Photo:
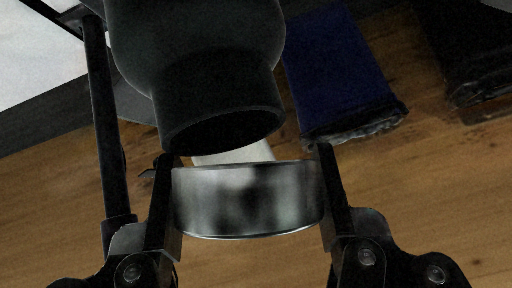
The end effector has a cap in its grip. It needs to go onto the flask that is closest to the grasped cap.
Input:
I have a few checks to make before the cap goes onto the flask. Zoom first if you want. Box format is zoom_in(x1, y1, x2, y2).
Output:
zoom_in(80, 8, 360, 288)
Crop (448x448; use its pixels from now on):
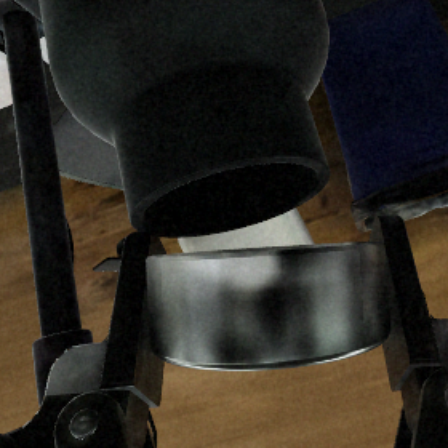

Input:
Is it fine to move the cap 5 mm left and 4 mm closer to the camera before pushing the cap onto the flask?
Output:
No. Swing the cap's tail end 12° right and 13° closer to the camera, pivoting on its leading end. Then make that move, and slide it straight on.
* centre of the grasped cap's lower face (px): (266, 248)
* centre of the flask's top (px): (234, 203)
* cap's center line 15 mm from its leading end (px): (270, 310)
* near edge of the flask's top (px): (221, 165)
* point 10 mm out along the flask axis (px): (244, 242)
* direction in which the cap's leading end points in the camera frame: [-0.06, -1.00, 0.05]
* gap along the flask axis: 12 mm
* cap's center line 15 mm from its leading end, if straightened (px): (282, 308)
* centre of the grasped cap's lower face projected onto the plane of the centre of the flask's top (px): (254, 204)
